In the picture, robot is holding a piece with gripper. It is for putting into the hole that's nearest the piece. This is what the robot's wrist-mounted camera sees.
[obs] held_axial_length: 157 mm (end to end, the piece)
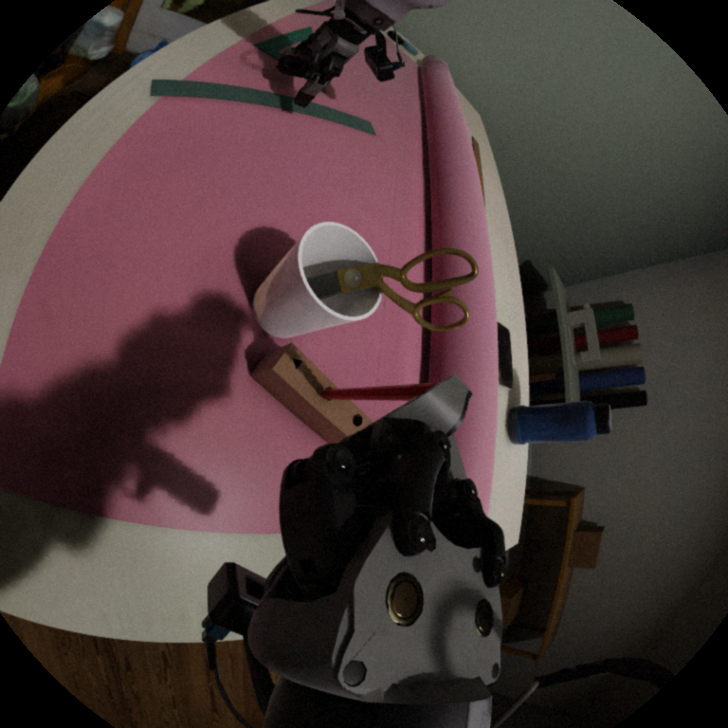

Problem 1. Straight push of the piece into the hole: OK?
No. Tilt the piece's tail end 13° away from the camera, pivoting on its leading end. Shift the piece 6.8 mm away from the camera. Then push it straight in.
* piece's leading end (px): [325, 394]
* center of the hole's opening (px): [329, 393]
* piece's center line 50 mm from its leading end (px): [349, 393]
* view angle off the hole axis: 35°
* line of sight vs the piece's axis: 21°
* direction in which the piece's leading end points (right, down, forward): [-0.48, 0.10, 0.87]
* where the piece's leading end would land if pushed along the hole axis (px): [322, 394]
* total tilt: 13°
